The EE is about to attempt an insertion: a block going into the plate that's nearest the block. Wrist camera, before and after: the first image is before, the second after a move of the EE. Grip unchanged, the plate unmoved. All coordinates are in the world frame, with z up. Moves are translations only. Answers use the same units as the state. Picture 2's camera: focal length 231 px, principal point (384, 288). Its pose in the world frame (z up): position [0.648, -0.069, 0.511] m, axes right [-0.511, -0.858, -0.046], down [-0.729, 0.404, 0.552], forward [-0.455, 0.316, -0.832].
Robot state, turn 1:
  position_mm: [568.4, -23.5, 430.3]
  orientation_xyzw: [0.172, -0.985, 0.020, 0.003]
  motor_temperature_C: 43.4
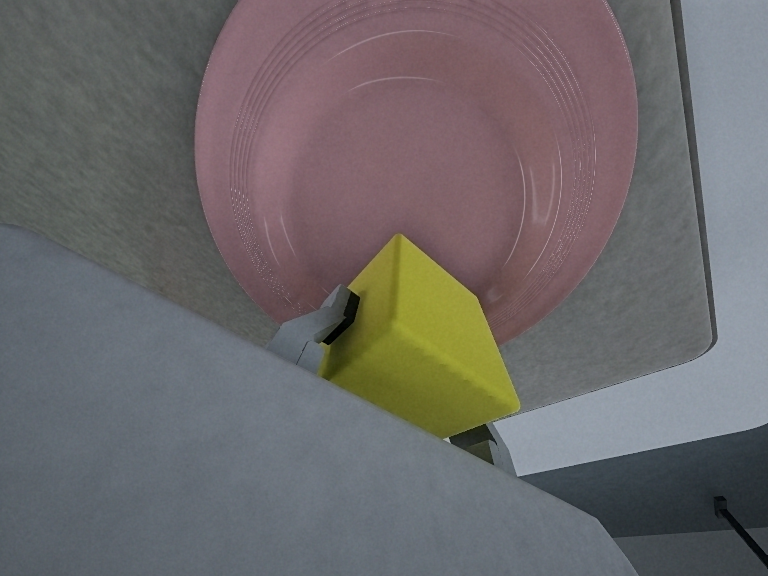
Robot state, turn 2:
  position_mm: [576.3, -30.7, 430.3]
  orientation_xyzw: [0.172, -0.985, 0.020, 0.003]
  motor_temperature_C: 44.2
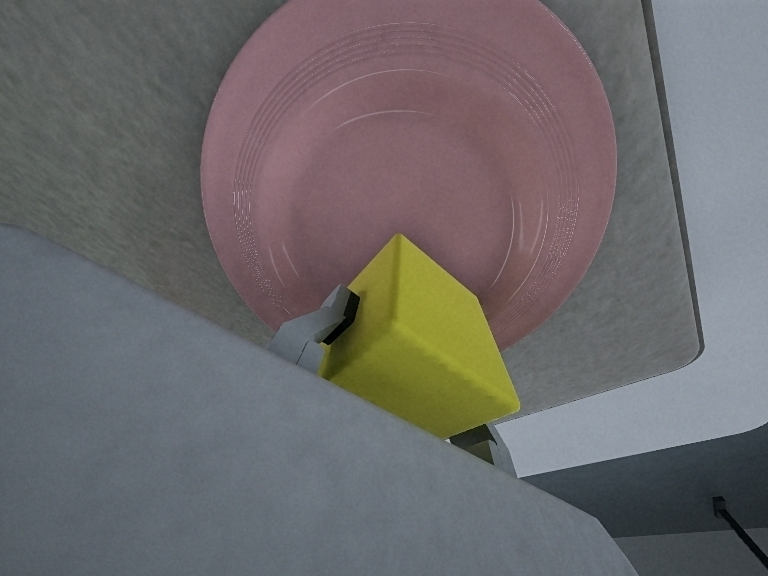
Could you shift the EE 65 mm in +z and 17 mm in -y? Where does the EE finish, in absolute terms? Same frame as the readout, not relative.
[576.3, -47.7, 495.3]
